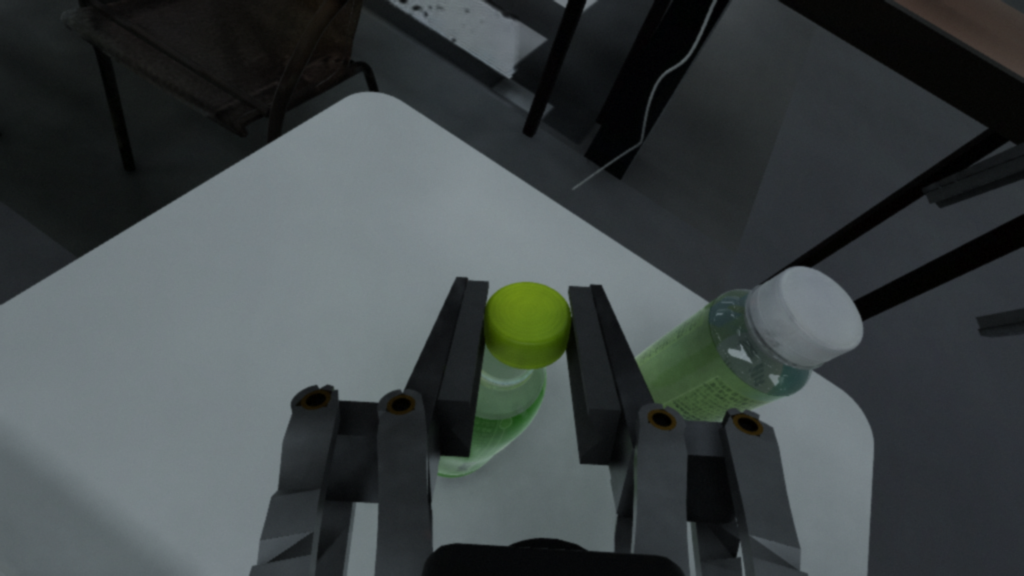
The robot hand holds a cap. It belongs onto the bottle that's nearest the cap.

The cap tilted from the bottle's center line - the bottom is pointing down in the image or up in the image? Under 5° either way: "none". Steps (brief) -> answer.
Bottom at (526, 334)
10 mm back along its center line: (527, 315)
If it were straight, that would be at (534, 322)
The difference has a component of 6.5 px up in the image
At about 2.61 px/mm, that's 6.5 / 2.61 = 2.5 mm
Its back end leans asin(2.5 / 10) = 14° that way, so its bottom points down in the image
Answer: Down
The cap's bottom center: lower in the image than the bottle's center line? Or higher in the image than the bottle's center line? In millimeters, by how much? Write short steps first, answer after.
Bottom at (526, 334), bottle at (510, 337)
Gap along the axis ≈ 14.3 mm
Pushed straight on, it lands at (515, 349)
Its miss has a component of 10.9 px down in the image
Scale that way ≈ 2.37 px/mm
Offset = 10.9 / 2.37 = 4.6 mm
Answer: Lower, 4.6 mm
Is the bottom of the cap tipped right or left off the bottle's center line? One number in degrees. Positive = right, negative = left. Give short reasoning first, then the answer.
Bottom at (526, 334)
10 mm back along its center line: (527, 315)
If it were straight, that would be at (534, 322)
The difference has a component of 6.5 px left
At about 2.8 px/mm, that's 6.5 / 2.8 = 2.3 mm
Its back end leans asin(2.3 / 10) = 13° that way, so its bottom points right
Answer: 13
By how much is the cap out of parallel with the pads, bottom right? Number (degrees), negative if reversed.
0
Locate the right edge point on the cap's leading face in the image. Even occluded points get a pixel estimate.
(568, 332)
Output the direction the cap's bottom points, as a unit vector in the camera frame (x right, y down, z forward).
[-0.03, 0.71, 0.70]
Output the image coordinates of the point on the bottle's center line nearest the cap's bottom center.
(520, 322)
